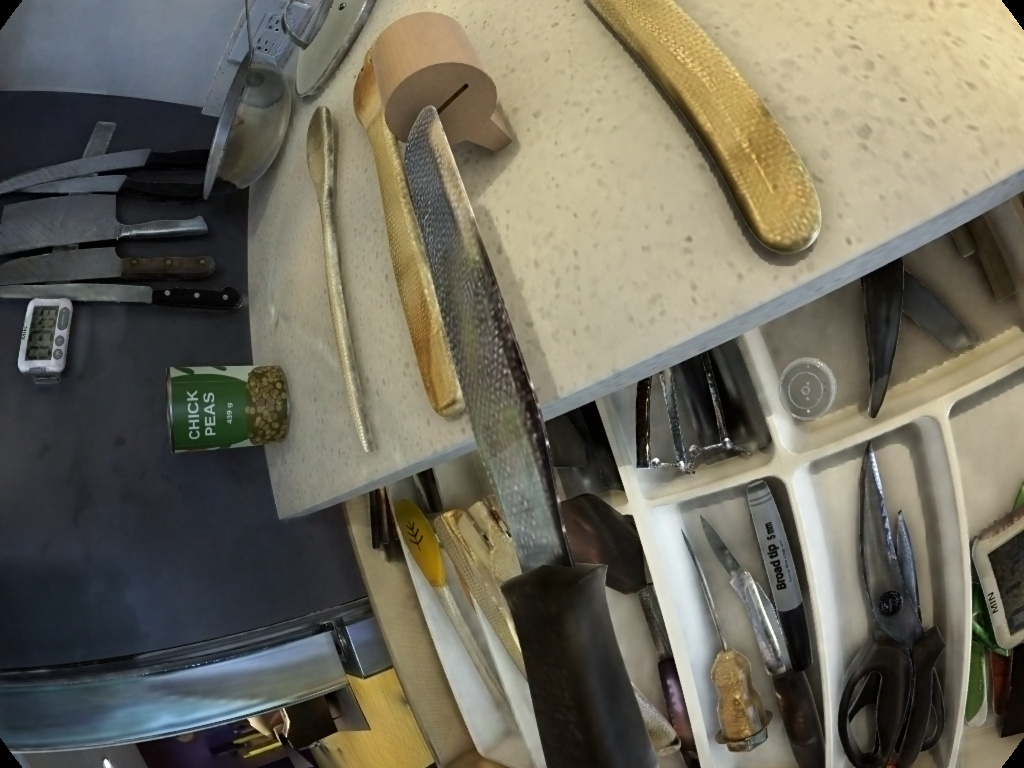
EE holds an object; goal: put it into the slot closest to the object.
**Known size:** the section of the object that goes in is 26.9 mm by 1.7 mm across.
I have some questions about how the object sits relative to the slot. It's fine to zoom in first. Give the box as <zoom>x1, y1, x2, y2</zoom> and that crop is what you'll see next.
<zoom>220, 20, 550, 350</zoom>
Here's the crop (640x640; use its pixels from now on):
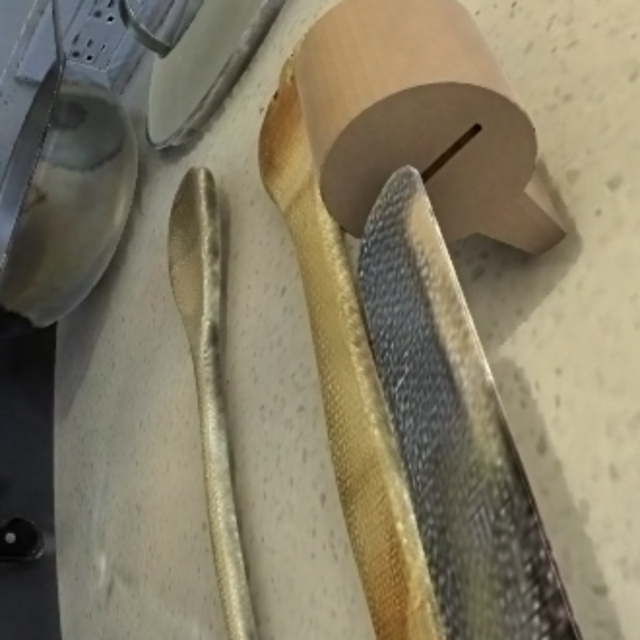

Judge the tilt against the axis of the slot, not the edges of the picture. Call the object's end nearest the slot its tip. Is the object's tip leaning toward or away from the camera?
It's leaning away from the camera.

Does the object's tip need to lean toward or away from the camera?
It needs to lean toward the camera.

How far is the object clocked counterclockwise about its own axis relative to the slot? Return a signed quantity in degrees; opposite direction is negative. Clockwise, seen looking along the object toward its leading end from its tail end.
16

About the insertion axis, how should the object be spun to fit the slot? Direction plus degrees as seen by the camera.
CW 16°

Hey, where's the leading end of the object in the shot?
(378,200)

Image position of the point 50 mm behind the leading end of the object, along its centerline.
(425,367)

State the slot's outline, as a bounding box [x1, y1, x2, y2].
[383, 123, 480, 217]

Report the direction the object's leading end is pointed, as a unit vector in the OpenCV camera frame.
[-0.29, -0.90, 0.34]

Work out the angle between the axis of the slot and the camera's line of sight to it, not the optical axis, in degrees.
39 degrees

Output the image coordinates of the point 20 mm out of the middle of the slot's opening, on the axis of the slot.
(454,233)

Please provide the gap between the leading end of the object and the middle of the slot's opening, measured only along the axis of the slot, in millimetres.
3 mm

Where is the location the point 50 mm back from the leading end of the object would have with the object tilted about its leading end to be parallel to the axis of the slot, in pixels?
(435,388)

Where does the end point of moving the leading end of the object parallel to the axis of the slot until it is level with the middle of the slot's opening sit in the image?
(375,190)
